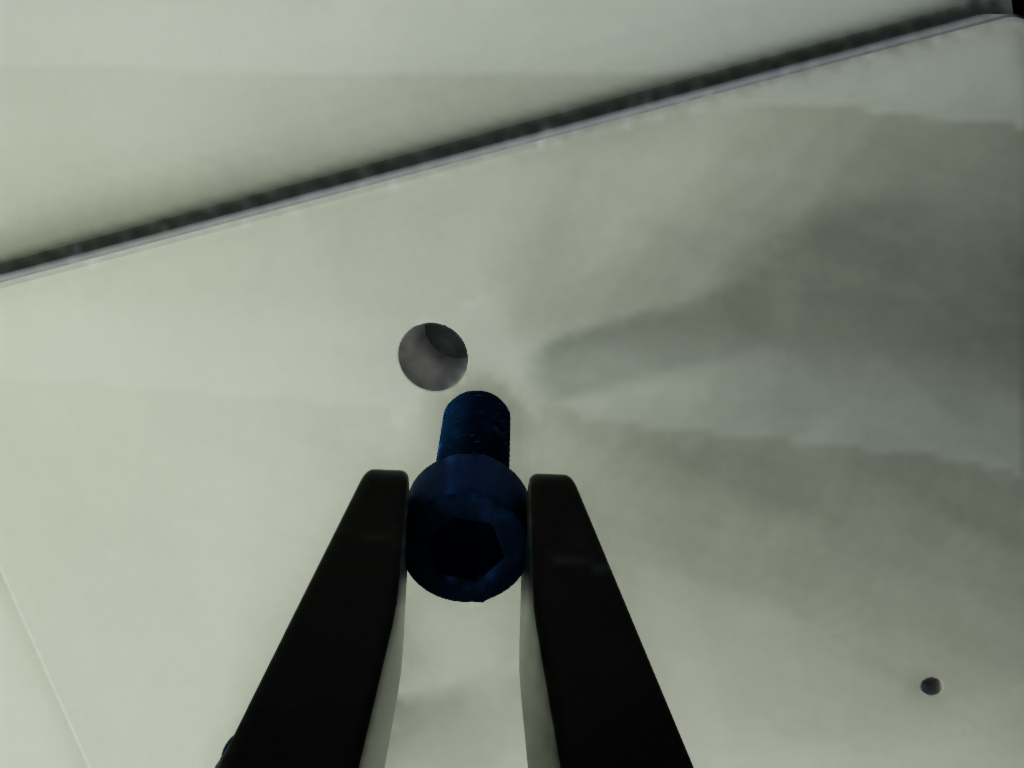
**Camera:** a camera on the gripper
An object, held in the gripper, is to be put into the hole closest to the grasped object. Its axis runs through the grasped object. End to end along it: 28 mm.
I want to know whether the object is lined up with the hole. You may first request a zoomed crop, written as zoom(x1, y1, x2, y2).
zoom(320, 290, 630, 600)
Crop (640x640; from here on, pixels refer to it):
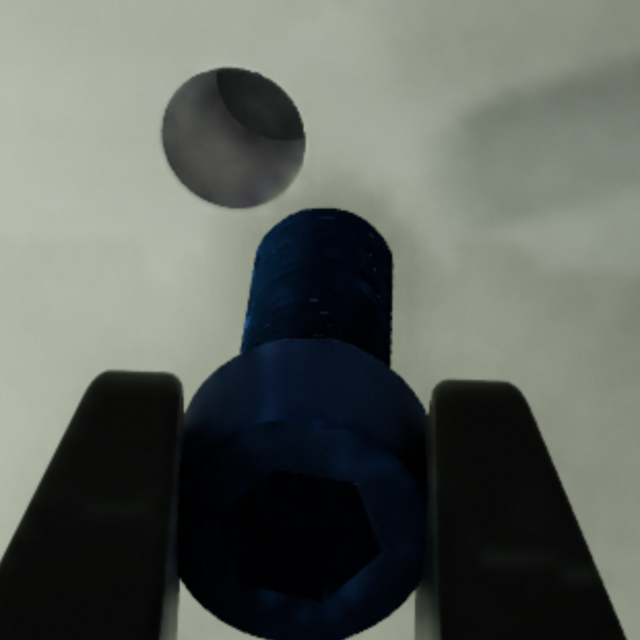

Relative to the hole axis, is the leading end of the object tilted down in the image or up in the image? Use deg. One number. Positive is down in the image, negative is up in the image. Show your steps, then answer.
Leading end at (323, 266)
20 mm back along its center line: (307, 443)
If it were straight, that would be at (246, 408)
The difference has a component of 33.6 px down in the image
At about 18.31 px/mm, that's 33.6 / 18.31 = 1.8 mm
Its back end leans asin(1.8 / 20) = 5° that way, so its leading end points up in the image
=> -5

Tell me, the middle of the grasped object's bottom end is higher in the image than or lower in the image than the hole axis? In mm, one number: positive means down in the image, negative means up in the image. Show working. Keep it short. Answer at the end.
Leading end at (323, 266), hole at (233, 138)
Gap along the axis ≈ 9.6 mm
Pushed straight in, it lands at (353, 212)
Its miss has a component of 67.4 px down in the image
Scale that way ≈ 15.25 px/mm
Offset = 67.4 / 15.25 = 4.4 mm
=> 4.4

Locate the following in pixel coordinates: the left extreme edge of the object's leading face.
(253, 267)

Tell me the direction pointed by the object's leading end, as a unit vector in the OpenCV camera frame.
[0.01, -0.41, 0.91]

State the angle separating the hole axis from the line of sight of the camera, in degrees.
22
